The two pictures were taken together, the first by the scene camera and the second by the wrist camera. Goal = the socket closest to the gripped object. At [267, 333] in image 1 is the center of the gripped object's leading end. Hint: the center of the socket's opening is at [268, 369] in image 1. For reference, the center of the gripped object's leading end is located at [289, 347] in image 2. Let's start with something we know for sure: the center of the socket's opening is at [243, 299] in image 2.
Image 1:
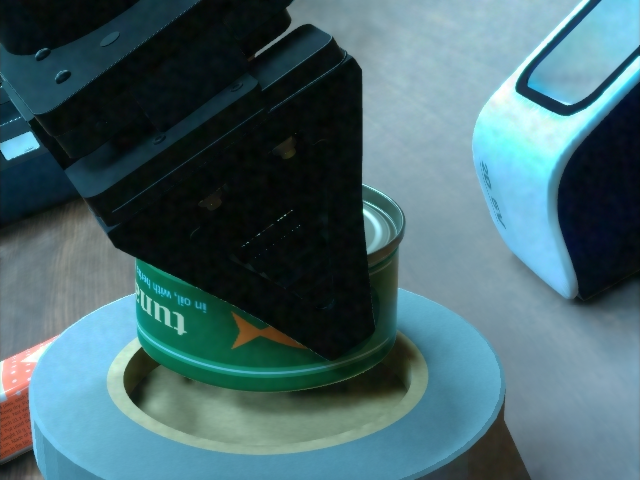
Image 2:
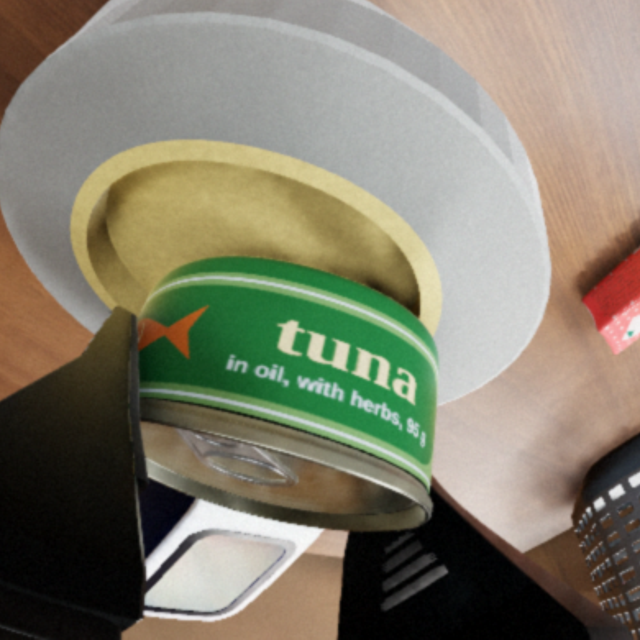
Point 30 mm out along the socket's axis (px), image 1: [266, 269]
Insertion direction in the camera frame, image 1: [0.00, 0.91, 0.41]
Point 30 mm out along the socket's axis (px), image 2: [202, 422]
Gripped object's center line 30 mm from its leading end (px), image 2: [258, 464]
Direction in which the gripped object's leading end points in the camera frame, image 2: [0.19, -0.74, 0.64]
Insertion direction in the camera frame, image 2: [0.17, -0.73, 0.66]
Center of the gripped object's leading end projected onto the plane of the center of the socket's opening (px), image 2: [290, 344]
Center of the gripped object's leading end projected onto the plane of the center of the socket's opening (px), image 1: [267, 336]
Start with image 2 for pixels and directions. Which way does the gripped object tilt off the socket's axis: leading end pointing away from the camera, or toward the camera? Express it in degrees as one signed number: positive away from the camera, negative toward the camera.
-2
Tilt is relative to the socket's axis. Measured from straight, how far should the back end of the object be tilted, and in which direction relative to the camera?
2°, toward the camera
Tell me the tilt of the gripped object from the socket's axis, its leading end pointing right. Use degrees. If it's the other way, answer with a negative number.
1
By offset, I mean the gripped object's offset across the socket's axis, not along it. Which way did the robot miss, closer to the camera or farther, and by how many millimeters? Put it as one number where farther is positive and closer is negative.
+13.4 mm
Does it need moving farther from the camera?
No.
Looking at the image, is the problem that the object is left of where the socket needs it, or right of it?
It's right of it.
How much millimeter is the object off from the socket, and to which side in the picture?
13.4 mm to the right
